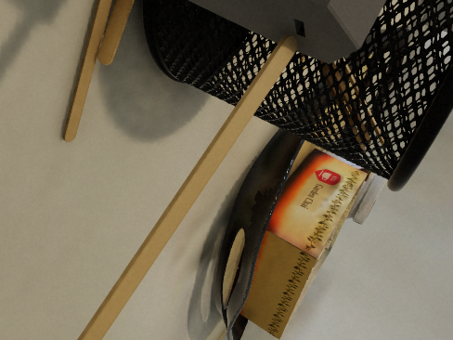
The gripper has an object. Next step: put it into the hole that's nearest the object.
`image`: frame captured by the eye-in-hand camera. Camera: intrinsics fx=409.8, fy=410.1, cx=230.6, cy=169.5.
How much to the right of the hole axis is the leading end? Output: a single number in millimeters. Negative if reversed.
-0.1
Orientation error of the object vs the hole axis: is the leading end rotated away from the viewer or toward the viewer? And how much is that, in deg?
Toward, 1°
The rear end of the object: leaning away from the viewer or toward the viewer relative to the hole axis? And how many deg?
Away, 1°
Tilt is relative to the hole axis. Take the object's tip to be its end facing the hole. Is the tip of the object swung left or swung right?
It's swung right.
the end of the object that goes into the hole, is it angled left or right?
right
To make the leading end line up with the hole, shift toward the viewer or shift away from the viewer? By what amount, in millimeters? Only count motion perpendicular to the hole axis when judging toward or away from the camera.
Toward, 5.1 mm
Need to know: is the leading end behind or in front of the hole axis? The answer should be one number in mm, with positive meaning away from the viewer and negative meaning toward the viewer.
5.1
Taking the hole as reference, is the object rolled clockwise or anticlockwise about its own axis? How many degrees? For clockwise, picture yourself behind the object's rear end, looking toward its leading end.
Anticlockwise, 21°
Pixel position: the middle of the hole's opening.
(299, 28)
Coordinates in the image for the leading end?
(293, 38)
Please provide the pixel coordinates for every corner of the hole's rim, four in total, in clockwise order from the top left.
(293, 18), (303, 22), (305, 37), (296, 34)
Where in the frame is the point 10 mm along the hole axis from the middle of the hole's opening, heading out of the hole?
(275, 71)
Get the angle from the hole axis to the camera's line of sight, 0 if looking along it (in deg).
65°
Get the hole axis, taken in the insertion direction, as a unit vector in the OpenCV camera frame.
[0.49, -0.87, 0.07]
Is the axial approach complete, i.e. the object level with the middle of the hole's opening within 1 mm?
Yes
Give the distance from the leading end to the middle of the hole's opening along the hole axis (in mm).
0.1 mm
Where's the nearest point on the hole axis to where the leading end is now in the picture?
(299, 29)
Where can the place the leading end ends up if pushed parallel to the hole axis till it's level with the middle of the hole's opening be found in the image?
(293, 37)
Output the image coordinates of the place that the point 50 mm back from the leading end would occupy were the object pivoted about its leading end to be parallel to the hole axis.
(174, 250)
